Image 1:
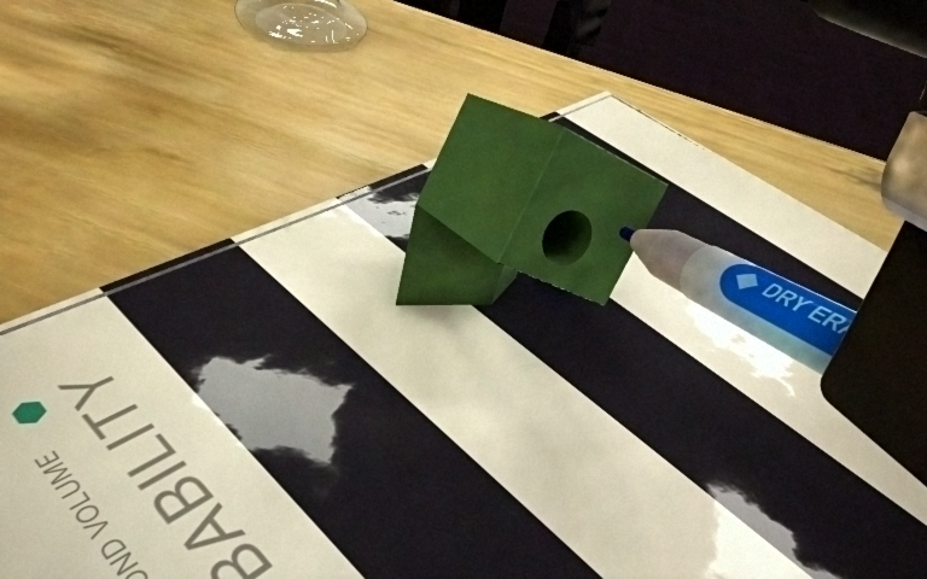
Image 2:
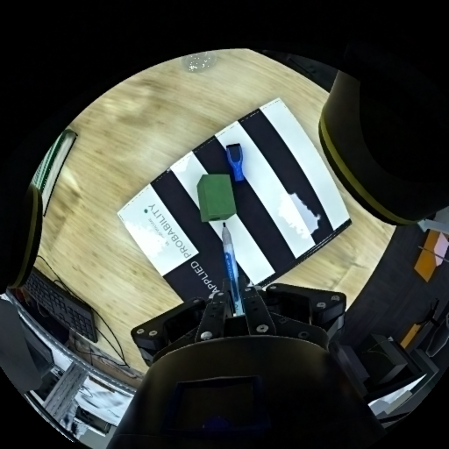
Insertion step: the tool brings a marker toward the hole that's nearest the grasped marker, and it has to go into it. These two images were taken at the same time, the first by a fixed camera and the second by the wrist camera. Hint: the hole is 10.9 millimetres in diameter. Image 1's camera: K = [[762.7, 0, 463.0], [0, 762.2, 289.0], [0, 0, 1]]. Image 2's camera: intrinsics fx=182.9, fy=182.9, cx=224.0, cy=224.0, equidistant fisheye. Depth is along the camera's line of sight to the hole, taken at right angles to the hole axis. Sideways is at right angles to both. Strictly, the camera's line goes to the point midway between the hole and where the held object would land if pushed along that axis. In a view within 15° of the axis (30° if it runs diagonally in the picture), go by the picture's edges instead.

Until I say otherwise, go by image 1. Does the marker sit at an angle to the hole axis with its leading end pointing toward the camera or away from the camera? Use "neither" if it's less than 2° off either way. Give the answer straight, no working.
neither
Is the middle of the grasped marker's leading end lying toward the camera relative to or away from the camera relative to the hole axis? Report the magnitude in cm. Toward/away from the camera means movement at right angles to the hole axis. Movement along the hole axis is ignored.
Away, 0.63 cm
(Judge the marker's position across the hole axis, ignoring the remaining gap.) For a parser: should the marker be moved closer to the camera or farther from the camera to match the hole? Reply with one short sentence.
It should be moved closer to the camera.
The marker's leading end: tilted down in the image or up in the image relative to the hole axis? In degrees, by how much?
0°
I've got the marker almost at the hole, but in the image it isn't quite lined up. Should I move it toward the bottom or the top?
bottom
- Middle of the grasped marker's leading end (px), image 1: (622, 231)
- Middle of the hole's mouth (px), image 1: (567, 238)
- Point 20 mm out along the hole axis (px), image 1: (630, 274)
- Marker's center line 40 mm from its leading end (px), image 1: (789, 317)
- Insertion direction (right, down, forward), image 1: [-0.41, -0.36, 0.84]
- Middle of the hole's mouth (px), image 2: (215, 219)
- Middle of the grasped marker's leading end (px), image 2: (223, 222)
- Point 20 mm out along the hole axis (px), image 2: (218, 238)
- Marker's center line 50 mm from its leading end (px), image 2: (233, 272)
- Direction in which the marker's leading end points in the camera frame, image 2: [-0.18, -0.97, 0.16]
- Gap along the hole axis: 0.53 cm
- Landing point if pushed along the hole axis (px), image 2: (222, 217)
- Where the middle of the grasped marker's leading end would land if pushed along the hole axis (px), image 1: (606, 222)
